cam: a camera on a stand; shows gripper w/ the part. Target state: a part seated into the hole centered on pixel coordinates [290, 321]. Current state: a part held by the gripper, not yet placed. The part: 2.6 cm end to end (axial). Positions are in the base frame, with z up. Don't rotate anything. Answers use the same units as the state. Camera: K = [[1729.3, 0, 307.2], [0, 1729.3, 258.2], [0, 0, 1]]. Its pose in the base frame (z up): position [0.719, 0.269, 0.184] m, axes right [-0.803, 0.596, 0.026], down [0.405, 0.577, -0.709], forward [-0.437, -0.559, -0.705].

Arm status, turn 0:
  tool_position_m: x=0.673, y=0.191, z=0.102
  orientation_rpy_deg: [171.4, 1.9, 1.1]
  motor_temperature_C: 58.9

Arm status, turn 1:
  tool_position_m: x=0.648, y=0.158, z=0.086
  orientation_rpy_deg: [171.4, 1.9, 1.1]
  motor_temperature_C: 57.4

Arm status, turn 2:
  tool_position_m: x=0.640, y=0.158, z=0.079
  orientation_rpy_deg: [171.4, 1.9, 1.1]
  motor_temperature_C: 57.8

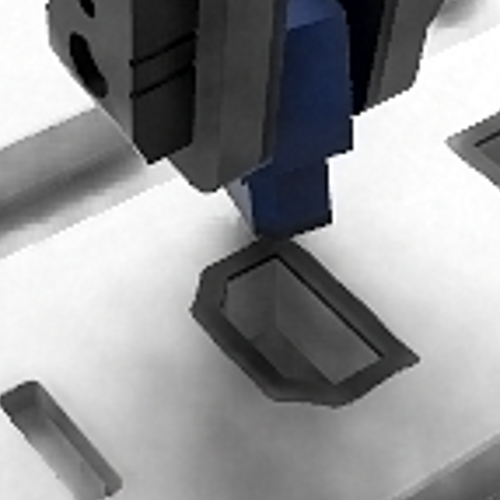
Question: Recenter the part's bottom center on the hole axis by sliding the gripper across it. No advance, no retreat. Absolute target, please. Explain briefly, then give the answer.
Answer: Now at x=0.640, y=0.158, z=0.079
Move by x=0.006, y=0.012, z=0.000
x: 0.640 + 0.006 = 0.646
y: 0.158 + 0.012 = 0.170
z: 0.079 + 0.000 = 0.079
So: x=0.646, y=0.170, z=0.079
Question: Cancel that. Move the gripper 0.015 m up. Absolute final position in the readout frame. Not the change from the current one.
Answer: x=0.640, y=0.158, z=0.094
